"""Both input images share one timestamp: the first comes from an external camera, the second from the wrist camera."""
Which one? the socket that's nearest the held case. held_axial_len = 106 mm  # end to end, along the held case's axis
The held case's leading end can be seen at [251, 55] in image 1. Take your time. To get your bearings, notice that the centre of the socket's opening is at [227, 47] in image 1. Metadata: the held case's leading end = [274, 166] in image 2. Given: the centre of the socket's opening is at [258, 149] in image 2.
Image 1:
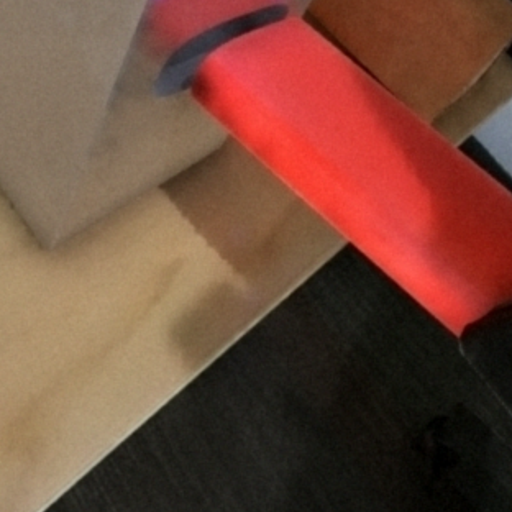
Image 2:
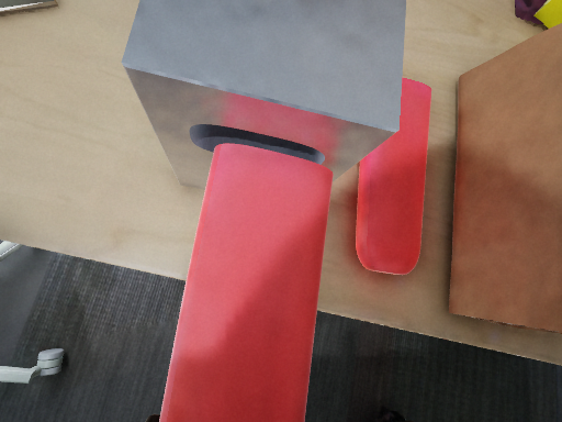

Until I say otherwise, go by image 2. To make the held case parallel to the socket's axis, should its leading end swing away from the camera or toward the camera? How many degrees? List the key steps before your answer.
If it were straight, the held case would be seen about 69° from end-on
It's seen about 62° from end-on
Its tail end leans 69 - 62 = 7° toward the camera, so its leading end points away from the camera
Answer: 7 deg toward
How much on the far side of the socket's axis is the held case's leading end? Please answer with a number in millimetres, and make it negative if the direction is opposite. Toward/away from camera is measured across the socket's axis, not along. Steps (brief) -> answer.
Image 2: leading end at [274, 166], socket at [258, 149]
Image 1: leading end at [251, 55], socket at [227, 47]
Let g be the gap along the axis, d the offset away from image 2's camera, and s the offset to the right in image 2
s ≈ 6.4 mm
In image 2 it looks 4.7 mm out along the axis: 0.92 g + 0.4 d - 0.01 s = 4.7
In image 1 it looks 3.1 mm across the axis (right is positive): -0.67 d + 0.74 s = 3.1
Solving: g = 4.1 mm, d = 2.4 mm
Answer: 2.4
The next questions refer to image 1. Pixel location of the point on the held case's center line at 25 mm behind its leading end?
[320, 114]
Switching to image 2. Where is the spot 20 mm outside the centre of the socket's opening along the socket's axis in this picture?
[249, 205]
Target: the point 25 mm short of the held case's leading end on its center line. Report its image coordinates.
[263, 234]
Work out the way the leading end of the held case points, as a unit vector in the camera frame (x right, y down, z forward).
[0.13, -0.93, 0.34]
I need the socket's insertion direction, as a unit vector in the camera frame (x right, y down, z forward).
[0.14, -0.97, 0.22]
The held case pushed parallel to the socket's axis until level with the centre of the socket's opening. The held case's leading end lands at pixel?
[275, 155]
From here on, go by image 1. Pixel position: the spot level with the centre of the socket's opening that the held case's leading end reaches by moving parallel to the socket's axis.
[241, 45]
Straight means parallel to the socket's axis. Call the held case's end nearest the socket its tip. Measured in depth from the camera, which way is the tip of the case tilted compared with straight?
Away from the camera
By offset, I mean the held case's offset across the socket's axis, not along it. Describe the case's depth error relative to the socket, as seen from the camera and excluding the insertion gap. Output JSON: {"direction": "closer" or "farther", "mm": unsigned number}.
{"direction": "farther", "mm": 6.2}
